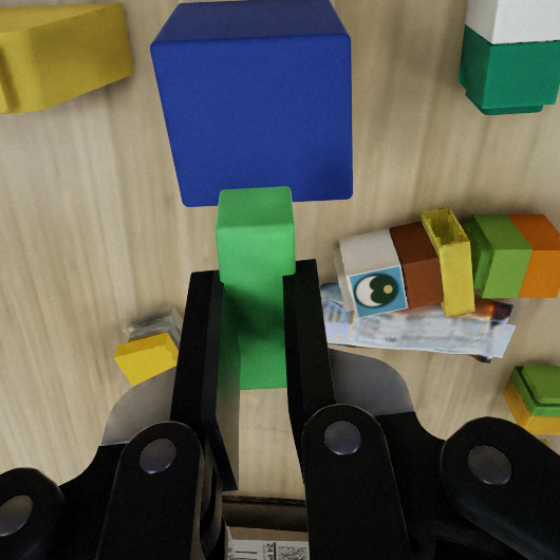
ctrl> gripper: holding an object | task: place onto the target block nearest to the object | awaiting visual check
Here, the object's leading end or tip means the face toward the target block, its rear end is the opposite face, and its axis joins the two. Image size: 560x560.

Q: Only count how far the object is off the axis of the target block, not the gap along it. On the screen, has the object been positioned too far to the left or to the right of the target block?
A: It has been positioned too far to the left.
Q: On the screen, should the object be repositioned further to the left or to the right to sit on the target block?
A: It should be repositioned further to the right.
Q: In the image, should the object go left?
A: No
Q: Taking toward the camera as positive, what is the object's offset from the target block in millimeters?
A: -22 mm
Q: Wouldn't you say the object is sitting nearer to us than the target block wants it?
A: No
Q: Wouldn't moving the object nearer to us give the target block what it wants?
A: Yes
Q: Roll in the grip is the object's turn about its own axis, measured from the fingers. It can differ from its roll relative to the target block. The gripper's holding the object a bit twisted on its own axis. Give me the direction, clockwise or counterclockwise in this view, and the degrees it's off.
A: Clockwise, 4.9°
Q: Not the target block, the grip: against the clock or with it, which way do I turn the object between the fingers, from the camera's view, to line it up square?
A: against
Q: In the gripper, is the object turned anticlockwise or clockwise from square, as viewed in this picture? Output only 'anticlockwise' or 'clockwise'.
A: clockwise
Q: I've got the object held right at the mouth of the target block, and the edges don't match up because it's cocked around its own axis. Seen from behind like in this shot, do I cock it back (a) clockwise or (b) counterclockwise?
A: b
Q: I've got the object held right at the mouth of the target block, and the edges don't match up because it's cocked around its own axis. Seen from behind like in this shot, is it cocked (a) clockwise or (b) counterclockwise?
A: a
